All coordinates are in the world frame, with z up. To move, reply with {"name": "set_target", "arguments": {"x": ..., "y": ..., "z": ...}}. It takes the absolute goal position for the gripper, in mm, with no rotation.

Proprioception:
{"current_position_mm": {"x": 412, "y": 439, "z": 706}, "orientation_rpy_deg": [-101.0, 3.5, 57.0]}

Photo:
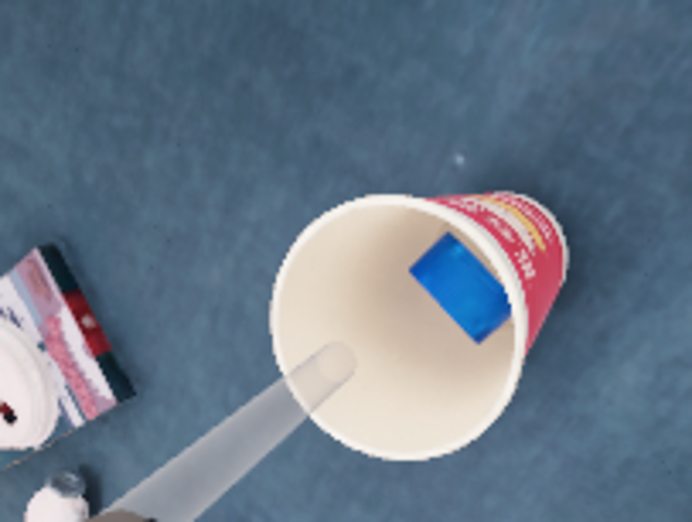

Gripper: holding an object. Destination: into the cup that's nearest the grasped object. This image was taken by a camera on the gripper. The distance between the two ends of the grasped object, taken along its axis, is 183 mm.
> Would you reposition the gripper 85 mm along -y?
{"name": "set_target", "arguments": {"x": 412, "y": 354, "z": 706}}

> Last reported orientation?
[-101.0, 3.5, 57.0]

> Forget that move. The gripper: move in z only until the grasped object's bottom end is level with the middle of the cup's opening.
{"name": "set_target", "arguments": {"x": 412, "y": 439, "z": 677}}
